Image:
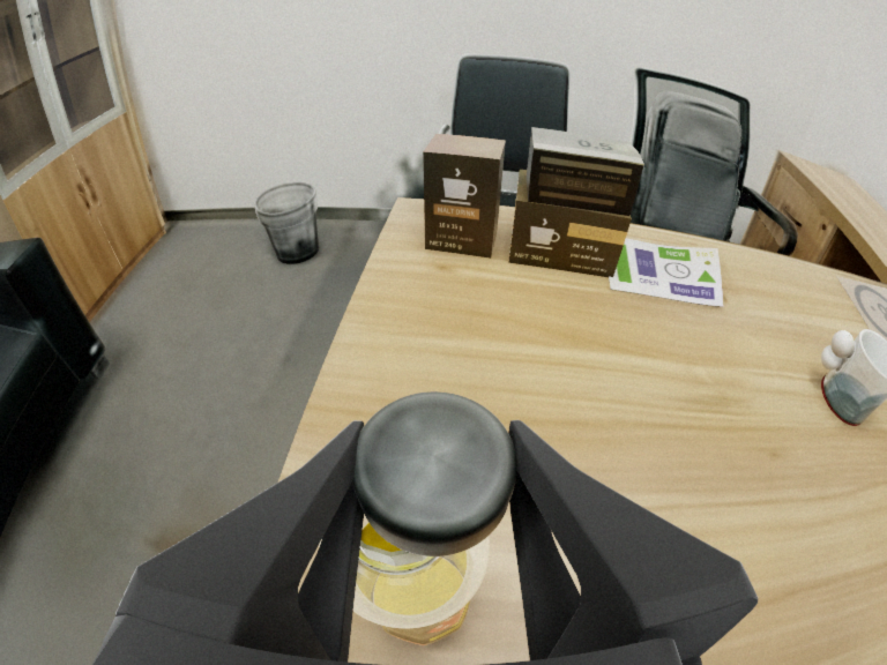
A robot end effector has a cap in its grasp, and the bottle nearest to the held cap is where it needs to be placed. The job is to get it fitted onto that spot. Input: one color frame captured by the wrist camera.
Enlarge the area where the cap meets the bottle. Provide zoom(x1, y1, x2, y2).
zoom(270, 285, 650, 665)
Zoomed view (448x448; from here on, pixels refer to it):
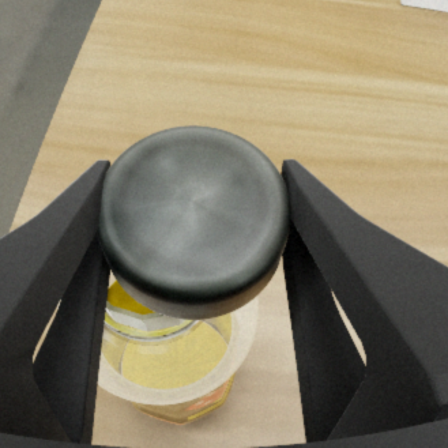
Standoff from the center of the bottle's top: 19.1 mm
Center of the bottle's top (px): x=146, y=256
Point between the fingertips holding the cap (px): x=196, y=180
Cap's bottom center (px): x=193, y=234
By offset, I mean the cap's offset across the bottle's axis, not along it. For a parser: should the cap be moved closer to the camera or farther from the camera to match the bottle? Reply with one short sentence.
It should be moved farther from the camera.
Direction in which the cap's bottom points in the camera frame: [0.00, 0.68, 0.73]
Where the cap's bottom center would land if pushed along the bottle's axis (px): x=194, y=262
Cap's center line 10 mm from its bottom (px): x=193, y=216
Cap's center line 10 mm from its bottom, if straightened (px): x=193, y=216
